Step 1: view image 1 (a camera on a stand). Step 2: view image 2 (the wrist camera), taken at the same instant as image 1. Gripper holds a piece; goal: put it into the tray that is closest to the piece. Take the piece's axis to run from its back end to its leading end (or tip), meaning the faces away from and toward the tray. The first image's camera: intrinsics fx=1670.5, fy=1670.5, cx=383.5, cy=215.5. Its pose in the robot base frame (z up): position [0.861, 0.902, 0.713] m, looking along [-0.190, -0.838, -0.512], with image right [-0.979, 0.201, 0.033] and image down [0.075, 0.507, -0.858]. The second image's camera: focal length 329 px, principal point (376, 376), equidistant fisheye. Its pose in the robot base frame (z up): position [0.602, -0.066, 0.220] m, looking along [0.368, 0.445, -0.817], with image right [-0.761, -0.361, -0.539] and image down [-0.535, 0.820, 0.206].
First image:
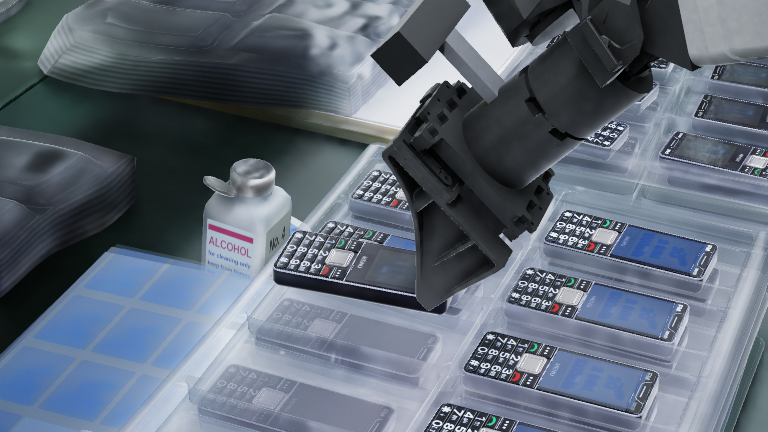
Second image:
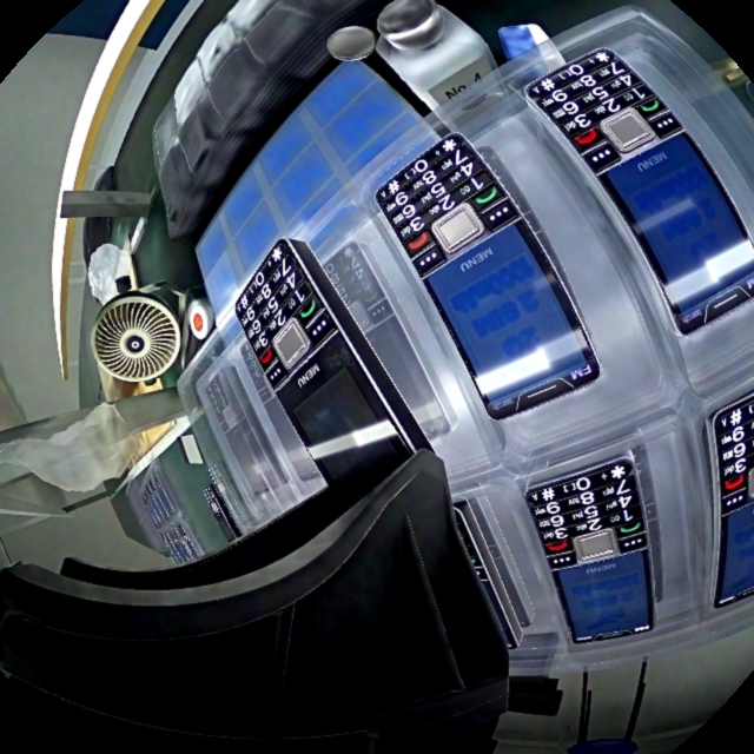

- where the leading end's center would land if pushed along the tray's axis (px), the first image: (366, 307)
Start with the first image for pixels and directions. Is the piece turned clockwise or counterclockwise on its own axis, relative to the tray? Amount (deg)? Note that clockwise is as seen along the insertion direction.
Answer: counterclockwise, 6°
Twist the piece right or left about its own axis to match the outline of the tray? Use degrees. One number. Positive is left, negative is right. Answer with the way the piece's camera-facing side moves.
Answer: 6
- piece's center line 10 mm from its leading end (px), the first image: (367, 268)
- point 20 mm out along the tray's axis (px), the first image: (366, 282)
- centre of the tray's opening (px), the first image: (365, 307)
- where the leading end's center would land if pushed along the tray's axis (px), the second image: (363, 367)
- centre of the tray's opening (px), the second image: (361, 367)
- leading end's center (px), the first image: (367, 281)
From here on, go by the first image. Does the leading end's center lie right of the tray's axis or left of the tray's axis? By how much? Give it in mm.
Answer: right, 0.6 mm
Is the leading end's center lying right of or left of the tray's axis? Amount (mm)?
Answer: right, 0.6 mm
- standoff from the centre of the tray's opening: 20.3 mm
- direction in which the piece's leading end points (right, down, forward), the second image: [0.54, -0.22, 0.81]
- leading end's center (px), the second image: (336, 376)
